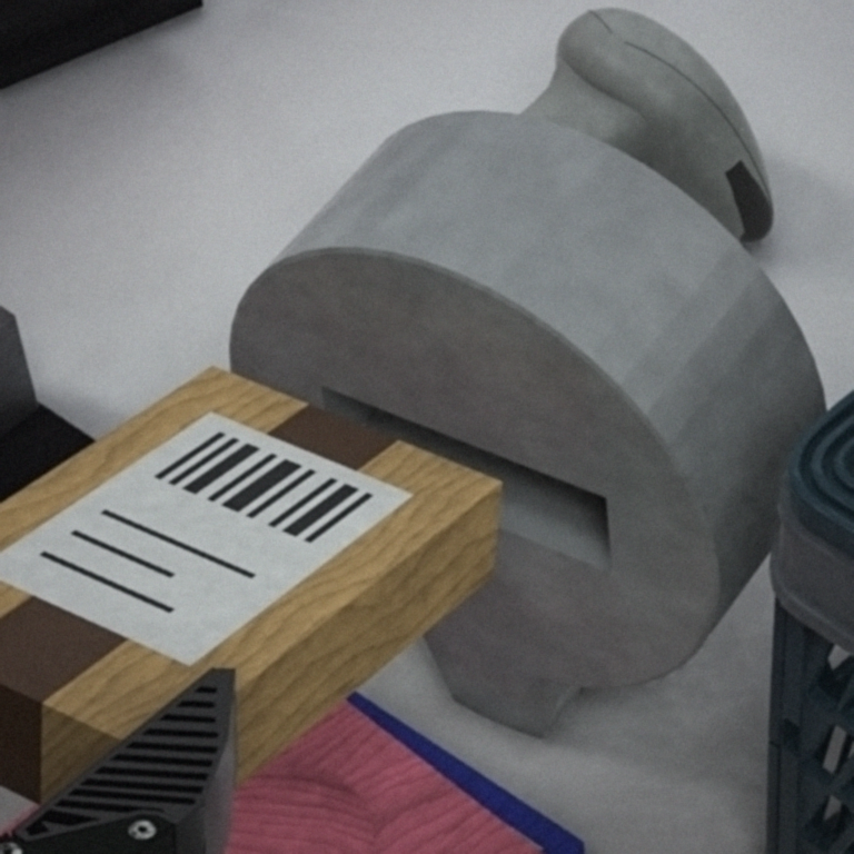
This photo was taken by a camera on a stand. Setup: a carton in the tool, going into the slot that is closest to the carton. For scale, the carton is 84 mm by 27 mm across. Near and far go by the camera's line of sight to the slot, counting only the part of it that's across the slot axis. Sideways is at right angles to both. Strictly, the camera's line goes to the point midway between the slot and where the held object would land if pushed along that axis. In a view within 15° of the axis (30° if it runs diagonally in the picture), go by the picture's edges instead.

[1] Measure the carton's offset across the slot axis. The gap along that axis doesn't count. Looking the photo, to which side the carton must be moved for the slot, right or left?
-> Right

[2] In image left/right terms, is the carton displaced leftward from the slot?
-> Yes

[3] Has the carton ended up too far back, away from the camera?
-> No

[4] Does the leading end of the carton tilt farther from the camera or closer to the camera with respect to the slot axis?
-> Farther

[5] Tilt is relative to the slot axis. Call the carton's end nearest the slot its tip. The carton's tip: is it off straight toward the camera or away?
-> Away, by 15°.

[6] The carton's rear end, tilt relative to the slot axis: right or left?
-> Left

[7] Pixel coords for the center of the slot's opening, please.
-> (464, 478)

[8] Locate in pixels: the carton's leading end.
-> (350, 469)

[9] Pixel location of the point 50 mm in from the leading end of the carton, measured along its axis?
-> (229, 558)

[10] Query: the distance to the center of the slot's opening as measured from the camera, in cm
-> 79.6 cm

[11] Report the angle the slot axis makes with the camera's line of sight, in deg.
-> 57°

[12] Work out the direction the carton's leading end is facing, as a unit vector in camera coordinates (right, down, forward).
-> [0.54, -0.40, 0.74]

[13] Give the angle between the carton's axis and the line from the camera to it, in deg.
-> 44°

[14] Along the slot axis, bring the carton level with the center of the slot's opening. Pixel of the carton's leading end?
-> (423, 384)
